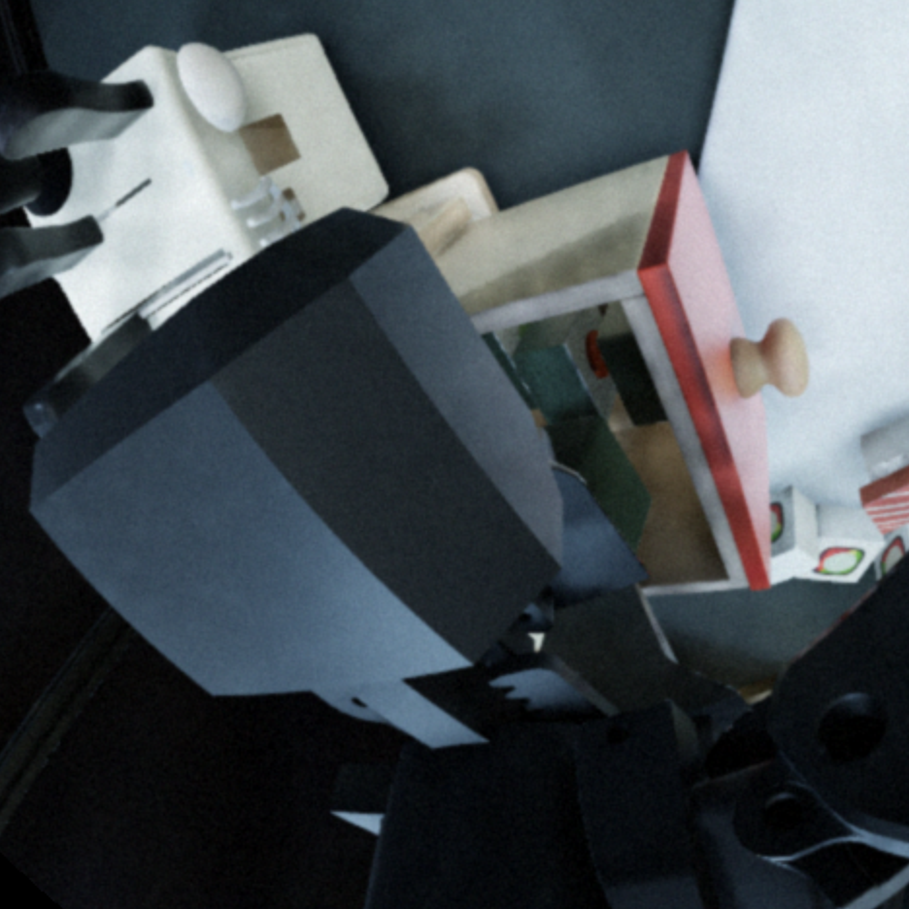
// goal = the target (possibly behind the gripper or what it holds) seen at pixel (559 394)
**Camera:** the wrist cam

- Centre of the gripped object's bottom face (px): (578, 465)
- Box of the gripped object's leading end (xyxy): [502, 411, 655, 508]
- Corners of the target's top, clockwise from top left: (508, 358), (565, 344), (607, 428), (553, 437)
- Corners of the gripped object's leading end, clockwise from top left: (502, 430), (603, 411), (655, 498), (557, 508)
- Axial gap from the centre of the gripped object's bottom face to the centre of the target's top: 26 mm
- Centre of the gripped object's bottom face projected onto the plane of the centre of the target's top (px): (596, 411)

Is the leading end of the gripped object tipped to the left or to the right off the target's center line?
Right

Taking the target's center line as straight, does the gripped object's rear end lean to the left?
Yes

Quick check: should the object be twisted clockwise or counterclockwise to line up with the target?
clockwise

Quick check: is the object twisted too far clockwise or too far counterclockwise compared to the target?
counterclockwise

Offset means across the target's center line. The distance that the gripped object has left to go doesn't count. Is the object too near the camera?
No

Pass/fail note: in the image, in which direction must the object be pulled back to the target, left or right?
Left
